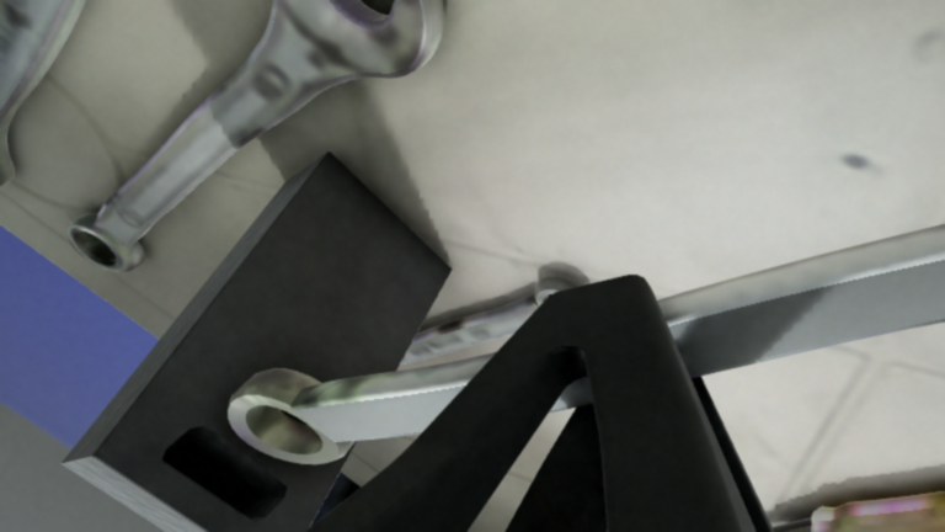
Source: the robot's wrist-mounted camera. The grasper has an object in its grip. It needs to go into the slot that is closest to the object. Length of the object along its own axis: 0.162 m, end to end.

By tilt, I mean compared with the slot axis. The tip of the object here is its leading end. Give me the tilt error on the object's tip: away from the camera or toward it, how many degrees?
Toward the camera, 18°

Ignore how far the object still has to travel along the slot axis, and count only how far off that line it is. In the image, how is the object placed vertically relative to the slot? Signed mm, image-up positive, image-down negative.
+8.1 mm

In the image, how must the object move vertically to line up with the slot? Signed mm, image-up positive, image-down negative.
-8.1 mm

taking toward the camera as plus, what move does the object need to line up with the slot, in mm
+2.1 mm

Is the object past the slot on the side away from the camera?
Yes

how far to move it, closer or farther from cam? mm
closer, 2.1 mm
